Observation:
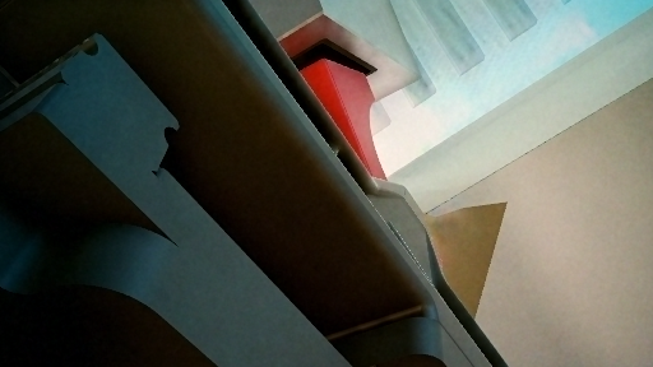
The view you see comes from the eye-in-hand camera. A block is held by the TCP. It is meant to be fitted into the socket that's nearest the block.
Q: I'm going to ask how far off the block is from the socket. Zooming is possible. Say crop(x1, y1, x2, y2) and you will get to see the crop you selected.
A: crop(100, 0, 400, 300)
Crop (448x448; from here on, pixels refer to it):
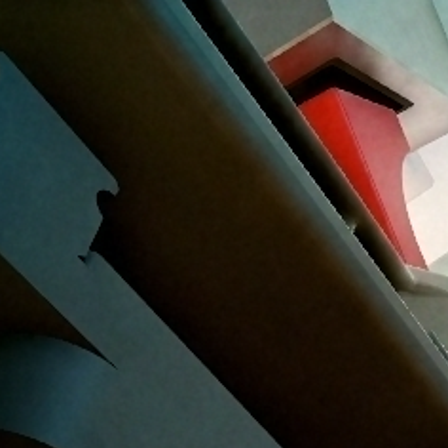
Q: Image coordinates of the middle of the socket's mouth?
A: (300, 127)
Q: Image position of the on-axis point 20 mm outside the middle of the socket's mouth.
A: (334, 222)
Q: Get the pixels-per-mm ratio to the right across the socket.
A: 5.3
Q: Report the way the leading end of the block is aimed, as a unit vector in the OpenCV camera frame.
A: [-0.36, -0.92, 0.14]
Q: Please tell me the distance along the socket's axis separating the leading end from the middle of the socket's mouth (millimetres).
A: 2
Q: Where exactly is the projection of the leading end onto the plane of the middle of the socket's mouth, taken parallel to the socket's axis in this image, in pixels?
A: (295, 124)
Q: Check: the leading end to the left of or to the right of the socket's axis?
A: Left
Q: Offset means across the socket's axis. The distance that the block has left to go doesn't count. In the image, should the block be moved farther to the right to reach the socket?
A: Yes
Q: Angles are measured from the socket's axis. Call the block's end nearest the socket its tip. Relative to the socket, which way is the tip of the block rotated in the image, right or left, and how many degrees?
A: Left, 2 degrees
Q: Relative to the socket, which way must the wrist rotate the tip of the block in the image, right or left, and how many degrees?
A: Right, 2 degrees
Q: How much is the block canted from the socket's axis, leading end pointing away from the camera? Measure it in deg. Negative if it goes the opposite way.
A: -6
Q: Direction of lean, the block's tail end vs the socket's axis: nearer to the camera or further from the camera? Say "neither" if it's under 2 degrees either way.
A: Further
